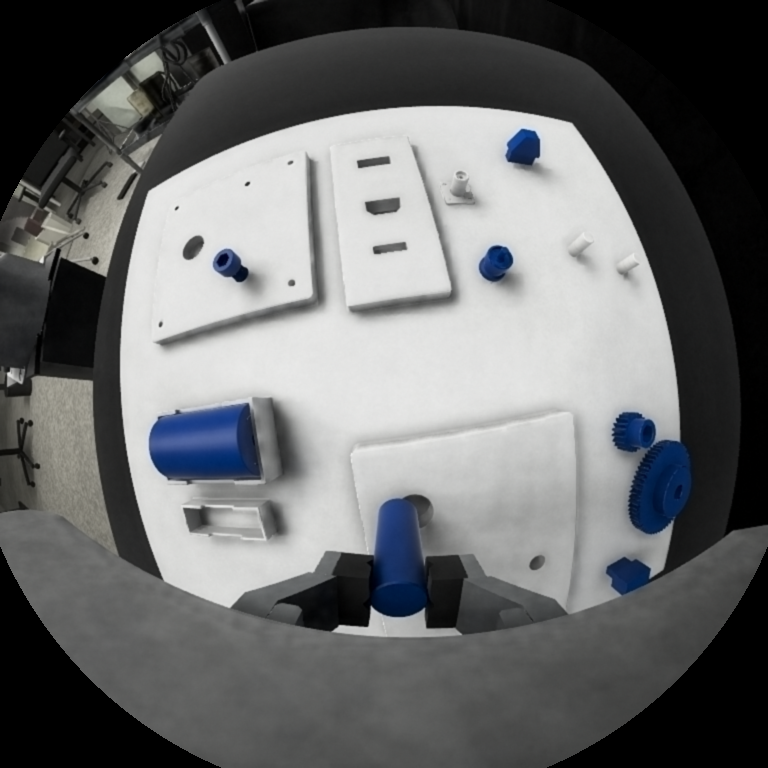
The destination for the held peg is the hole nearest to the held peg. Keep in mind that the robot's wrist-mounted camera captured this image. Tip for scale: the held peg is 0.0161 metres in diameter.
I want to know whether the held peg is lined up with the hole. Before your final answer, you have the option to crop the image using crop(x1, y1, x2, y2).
crop(300, 480, 480, 660)
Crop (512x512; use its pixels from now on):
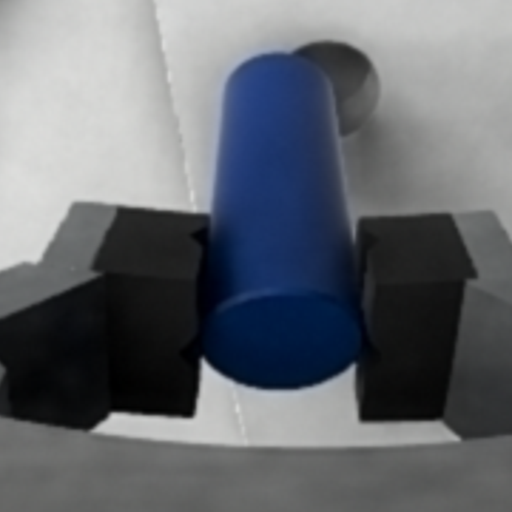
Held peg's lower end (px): (277, 98)
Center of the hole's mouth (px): (325, 92)
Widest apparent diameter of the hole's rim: 110 px
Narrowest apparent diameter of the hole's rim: 98 px
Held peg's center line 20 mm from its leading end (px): (279, 177)
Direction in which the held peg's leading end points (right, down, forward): [0.03, -0.09, 1.00]
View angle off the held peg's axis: 31°
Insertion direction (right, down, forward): [0.05, 0.06, 1.00]
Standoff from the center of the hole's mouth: 5.8 mm
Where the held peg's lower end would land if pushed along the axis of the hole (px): (278, 83)
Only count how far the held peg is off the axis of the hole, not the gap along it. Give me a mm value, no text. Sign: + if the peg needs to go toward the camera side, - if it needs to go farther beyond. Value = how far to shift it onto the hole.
-2.0
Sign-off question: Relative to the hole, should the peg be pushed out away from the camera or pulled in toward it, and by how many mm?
Out away from the camera, 2.0 mm
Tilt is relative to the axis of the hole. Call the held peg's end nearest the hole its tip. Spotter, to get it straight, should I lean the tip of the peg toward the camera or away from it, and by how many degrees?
Away from the camera, 9°
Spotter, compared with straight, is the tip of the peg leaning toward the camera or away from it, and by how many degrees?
Toward the camera, 9°
